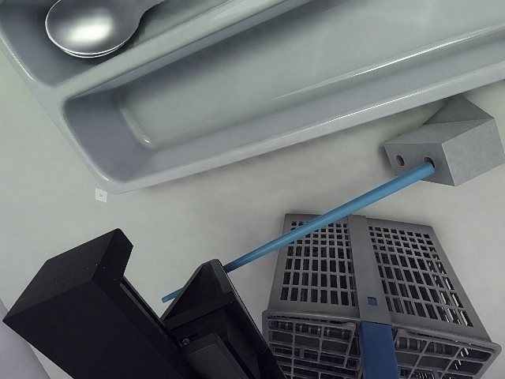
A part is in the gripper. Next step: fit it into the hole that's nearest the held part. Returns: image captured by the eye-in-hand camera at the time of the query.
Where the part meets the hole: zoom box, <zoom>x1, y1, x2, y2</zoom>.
<zoom>370, 120, 470, 220</zoom>
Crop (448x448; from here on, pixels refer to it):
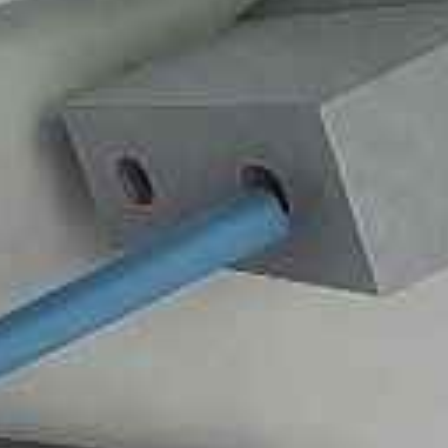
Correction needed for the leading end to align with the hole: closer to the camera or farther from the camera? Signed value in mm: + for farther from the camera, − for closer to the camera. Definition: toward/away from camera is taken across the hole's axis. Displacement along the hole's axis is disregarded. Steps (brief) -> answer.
Leading end at (270, 212), hole at (263, 192)
Gap along the axis ≈ 4.6 mm
Pushed straight in, it lands at (300, 197)
Its miss has a component of 28.9 px closer to the camera
Scale that way ≈ 4.4 px/mm
Offset = 28.9 / 4.4 = 6.6 mm
Final answer: 6.6
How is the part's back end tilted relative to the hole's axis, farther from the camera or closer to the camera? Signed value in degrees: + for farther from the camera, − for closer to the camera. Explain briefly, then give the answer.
If it were straight, the part would be seen about 58° from end-on
It's seen about 59° from end-on
Its back end leans 59 - 58 = 1° farther from the camera, so its leading end points closer to the camera
Final answer: 1
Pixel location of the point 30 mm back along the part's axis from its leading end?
(77, 308)
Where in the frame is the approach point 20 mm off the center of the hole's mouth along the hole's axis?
(139, 252)
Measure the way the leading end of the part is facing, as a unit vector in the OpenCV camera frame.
[0.90, -0.44, 0.03]
